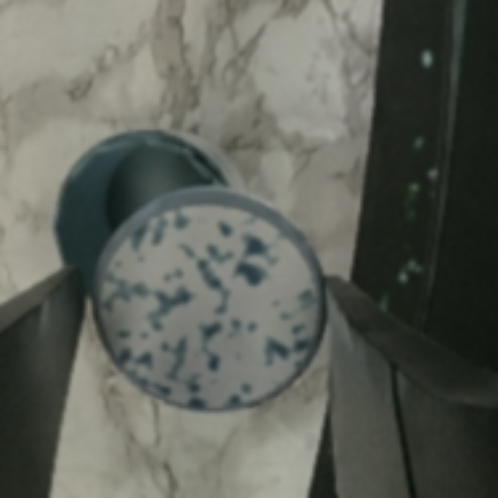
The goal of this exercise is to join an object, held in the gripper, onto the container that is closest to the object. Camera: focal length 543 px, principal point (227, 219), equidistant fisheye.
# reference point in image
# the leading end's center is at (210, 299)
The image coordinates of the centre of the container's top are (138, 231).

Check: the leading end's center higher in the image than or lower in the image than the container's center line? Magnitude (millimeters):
lower, 16.8 mm

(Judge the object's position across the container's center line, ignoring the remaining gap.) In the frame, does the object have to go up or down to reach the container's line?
It has to go up in the frame.
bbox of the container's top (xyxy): [52, 137, 231, 320]
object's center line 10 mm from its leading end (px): (208, 312)
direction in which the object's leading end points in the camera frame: [0.03, -0.19, 0.98]

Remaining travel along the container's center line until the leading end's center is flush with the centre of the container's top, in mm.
Hard to tell from this far: about 5 to 23 mm. A closer look would settle it.
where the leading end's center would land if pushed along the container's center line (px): (216, 285)
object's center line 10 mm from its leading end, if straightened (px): (206, 310)
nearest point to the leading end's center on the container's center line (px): (125, 240)
